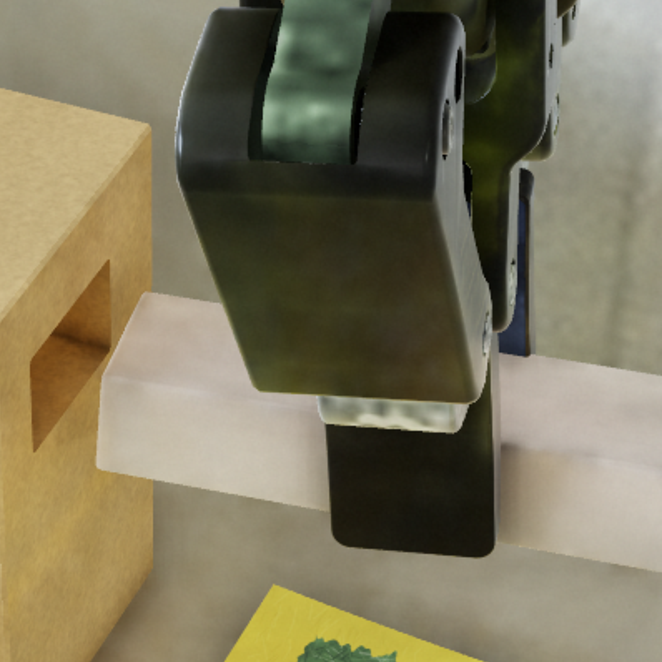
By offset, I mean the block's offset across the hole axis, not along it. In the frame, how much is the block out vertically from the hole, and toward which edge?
1.4 mm, toward the bottom edge
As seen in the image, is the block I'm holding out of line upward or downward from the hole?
downward
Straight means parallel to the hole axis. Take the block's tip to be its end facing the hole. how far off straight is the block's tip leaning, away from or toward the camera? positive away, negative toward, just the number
-10°
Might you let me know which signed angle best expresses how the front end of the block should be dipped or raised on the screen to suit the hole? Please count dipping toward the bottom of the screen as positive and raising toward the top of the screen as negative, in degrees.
-5°
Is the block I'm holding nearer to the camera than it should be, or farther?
It's farther than it should be.
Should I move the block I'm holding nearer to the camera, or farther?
I should move it nearer.
